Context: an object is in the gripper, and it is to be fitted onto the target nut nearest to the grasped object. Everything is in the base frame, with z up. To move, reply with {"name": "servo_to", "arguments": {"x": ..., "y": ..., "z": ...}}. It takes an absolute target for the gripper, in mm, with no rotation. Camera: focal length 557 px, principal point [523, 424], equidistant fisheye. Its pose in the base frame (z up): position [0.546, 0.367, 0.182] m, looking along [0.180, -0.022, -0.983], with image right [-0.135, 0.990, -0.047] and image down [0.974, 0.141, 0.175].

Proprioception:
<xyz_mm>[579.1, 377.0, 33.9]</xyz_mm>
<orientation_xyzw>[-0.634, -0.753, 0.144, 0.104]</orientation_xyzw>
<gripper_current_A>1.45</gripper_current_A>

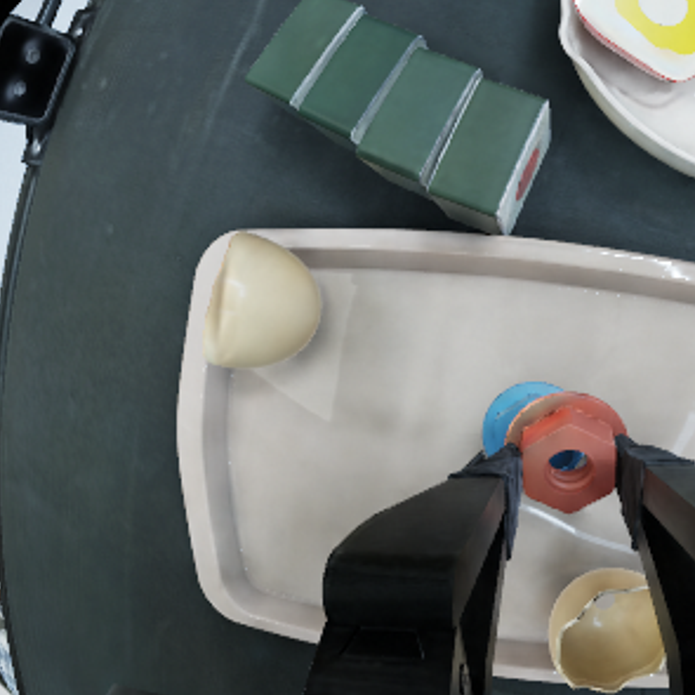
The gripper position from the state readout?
[579.1, 377.0, 33.9]
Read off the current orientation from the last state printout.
[-0.634, -0.753, 0.144, 0.104]
